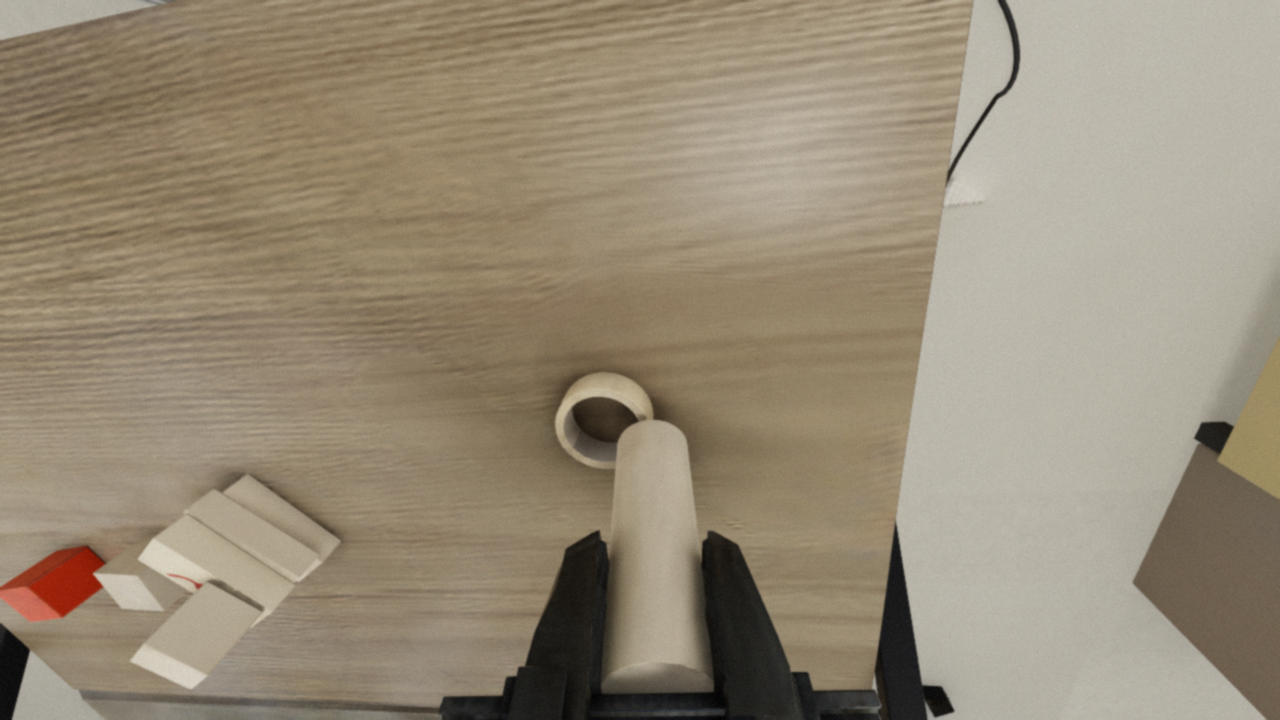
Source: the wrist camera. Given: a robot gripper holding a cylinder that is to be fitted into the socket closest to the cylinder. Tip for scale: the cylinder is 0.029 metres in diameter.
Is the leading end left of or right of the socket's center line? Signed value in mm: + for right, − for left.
22

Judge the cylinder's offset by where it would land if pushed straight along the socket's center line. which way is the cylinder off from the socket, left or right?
right

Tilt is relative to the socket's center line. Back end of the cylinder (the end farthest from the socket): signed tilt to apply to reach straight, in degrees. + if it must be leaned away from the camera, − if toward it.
-3°

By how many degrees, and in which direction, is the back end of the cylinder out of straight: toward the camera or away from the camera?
3°, away from the camera

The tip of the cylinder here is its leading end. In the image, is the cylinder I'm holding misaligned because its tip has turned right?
No
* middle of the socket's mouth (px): (602,430)
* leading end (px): (652,447)
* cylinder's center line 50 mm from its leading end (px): (654,551)
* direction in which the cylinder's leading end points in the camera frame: [0.01, -0.51, 0.86]
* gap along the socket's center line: 3 mm
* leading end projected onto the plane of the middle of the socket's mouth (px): (652,443)
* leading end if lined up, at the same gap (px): (601,434)
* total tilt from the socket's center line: 7°
